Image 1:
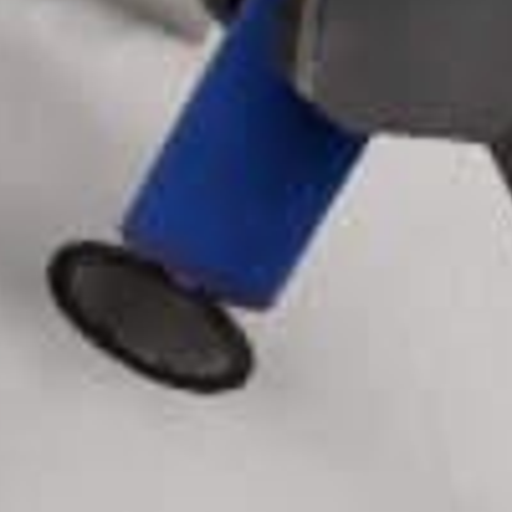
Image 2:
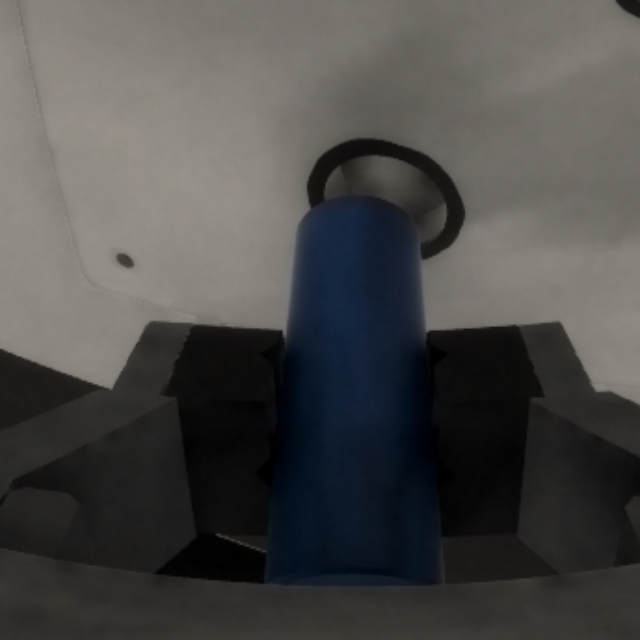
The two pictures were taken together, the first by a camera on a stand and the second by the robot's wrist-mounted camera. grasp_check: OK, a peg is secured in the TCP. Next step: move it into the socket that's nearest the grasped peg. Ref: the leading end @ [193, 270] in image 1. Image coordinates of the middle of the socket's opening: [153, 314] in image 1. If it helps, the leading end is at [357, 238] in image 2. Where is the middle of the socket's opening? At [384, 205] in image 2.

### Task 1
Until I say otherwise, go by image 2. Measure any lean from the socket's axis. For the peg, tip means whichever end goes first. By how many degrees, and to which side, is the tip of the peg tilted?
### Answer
14° to the left
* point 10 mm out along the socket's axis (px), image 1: [205, 231]
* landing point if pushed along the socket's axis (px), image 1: [157, 327]
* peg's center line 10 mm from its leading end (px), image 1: [246, 174]
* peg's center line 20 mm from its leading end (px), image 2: [356, 357]
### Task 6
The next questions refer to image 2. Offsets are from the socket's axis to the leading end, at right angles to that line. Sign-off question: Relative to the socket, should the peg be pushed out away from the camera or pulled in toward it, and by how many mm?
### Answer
In toward the camera, 0.9 mm
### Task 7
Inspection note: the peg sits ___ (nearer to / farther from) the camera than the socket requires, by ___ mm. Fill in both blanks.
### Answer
Farther from, 0.9 mm
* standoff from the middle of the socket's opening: 7.0 mm
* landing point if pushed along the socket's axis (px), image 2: [370, 205]
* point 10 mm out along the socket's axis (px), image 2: [366, 254]
